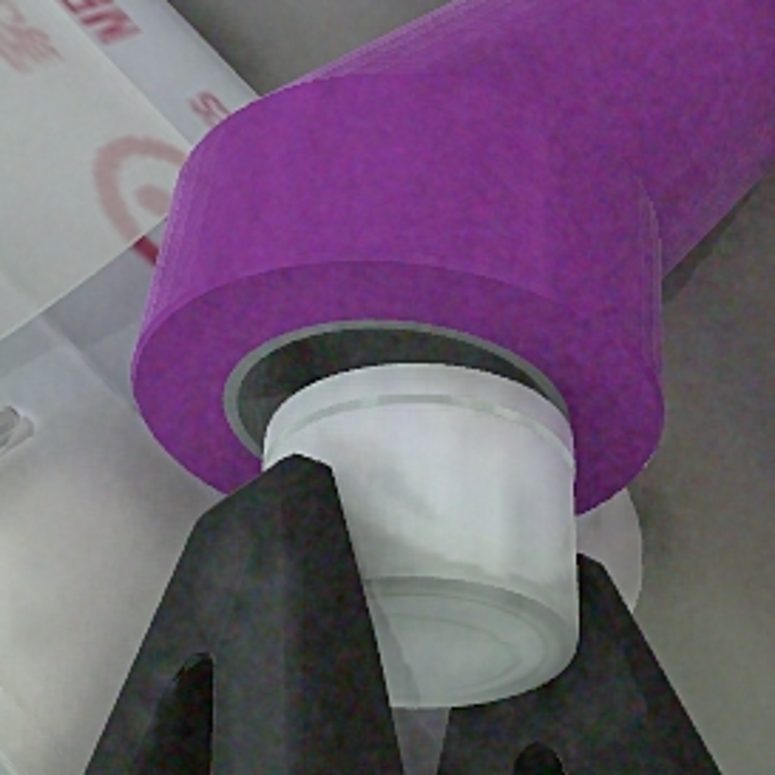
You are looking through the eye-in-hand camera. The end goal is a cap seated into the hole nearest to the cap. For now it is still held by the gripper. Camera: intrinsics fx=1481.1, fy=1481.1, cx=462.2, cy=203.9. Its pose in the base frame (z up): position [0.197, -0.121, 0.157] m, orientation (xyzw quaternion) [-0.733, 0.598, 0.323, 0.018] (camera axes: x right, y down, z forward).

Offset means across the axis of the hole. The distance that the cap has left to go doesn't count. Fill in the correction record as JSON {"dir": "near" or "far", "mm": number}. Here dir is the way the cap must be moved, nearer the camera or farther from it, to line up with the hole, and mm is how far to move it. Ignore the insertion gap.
{"dir": "near", "mm": 2}
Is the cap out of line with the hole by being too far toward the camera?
No
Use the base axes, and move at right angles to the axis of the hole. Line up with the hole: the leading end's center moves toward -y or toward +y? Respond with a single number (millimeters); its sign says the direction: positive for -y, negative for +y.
-2
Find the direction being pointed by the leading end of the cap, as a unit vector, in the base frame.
[0.40, 0.48, -0.78]
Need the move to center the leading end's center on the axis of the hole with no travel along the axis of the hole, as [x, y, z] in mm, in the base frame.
[1.8, 1.6, 1.7]
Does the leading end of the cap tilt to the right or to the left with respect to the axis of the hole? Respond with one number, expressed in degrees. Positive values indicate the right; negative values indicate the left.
-3
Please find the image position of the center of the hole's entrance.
(396, 420)
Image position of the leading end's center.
(419, 448)
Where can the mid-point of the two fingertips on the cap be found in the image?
(406, 535)
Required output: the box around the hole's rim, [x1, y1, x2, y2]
[237, 328, 556, 498]
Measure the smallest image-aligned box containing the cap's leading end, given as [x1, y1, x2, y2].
[265, 363, 573, 521]
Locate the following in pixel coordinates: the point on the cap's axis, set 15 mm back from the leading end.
(415, 614)
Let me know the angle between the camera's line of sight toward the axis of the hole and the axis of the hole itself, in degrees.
59 degrees
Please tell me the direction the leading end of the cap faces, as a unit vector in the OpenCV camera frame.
[0.00, -0.77, 0.64]
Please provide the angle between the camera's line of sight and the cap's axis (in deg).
60 degrees
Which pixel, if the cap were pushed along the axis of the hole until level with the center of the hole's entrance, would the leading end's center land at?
(421, 434)
